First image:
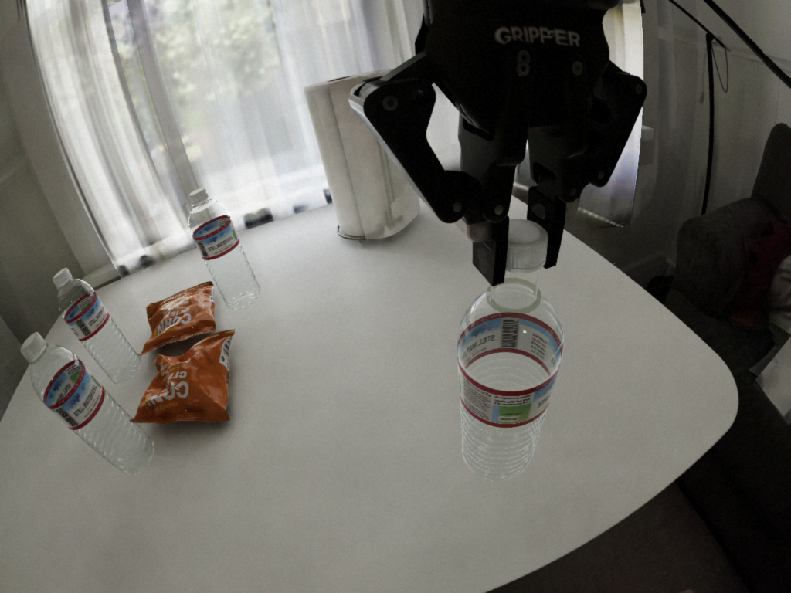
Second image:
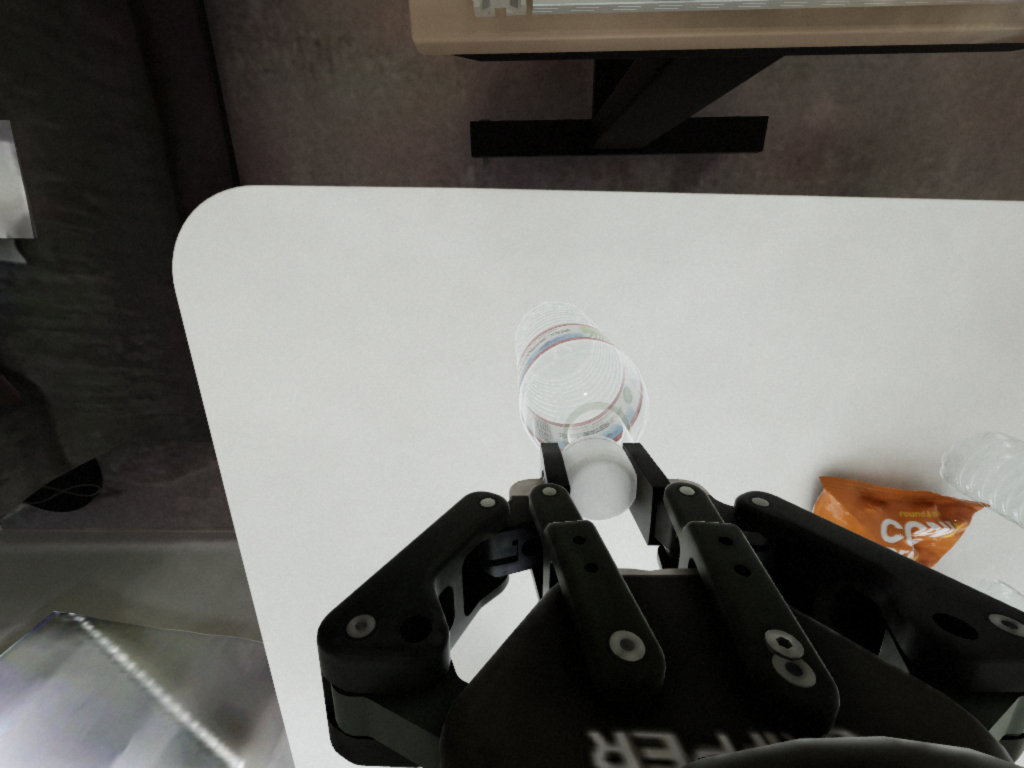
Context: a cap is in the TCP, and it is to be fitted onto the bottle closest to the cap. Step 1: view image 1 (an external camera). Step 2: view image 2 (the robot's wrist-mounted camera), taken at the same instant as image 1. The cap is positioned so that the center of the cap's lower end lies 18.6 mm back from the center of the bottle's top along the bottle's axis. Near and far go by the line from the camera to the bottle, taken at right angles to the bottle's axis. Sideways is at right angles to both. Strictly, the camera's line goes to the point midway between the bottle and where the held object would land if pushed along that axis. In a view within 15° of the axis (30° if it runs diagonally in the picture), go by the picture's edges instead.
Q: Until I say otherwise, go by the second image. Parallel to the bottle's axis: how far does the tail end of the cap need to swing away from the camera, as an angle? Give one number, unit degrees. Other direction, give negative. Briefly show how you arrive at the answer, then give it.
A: Leading end at (591, 468)
10 mm back along its center line: (596, 482)
If it were straight, that would be at (597, 483)
The difference has a component of 1.1 px closer to the camera
At about 2.35 px/mm, that's 1.1 / 2.35 = 0.5 mm
Its tail end leans asin(0.5 / 10) = 3° that way, so its leading end points farther from the camera
Answer: 3
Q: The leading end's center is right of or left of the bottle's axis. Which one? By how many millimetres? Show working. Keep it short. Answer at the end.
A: Leading end at (591, 468), bottle at (596, 435)
Gap along the axis ≈ 18.6 mm
Pushed straight on, it lands at (583, 446)
Its miss has a component of 16.2 px left
Scale that way ≈ 2.35 px/mm
Offset = 16.2 / 2.35 = 6.9 mm
Answer: left, 6.9 mm
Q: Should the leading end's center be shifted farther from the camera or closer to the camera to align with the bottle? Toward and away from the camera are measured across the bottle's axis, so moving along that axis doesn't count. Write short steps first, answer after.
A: The second image: leading end at (591, 468), bottle at (596, 435)
The first image: leading end at (518, 256), bottle at (513, 293)
Let g be the gap along the axis, d the offset away from the second image's camera, and s the offset to the right in the second image
s ≈ -6.9 mm
In the second image it looks 11.1 mm out along the axis: 0.48 g + 0.87 d + 0.03 s = 11.1
In the first image it looks 19.1 mm out along the axis: 0.79 g + 0.34 d - 0.52 s = 19.1
Solving: g = 18.4 mm, d = 2.8 mm
Answer: closer
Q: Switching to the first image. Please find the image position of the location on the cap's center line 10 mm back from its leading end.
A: (519, 239)
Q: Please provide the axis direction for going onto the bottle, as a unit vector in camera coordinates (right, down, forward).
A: [0.16, 0.78, 0.61]
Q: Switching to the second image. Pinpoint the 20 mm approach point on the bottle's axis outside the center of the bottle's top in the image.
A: (607, 459)
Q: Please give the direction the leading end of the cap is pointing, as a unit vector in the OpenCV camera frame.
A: [0.00, -0.29, 0.96]
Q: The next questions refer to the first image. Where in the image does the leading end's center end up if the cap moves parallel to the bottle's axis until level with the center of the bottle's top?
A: (517, 285)
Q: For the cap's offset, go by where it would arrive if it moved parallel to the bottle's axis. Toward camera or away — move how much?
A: 7.2 mm toward the camera.
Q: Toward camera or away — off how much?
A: 7.2 mm away from the camera.
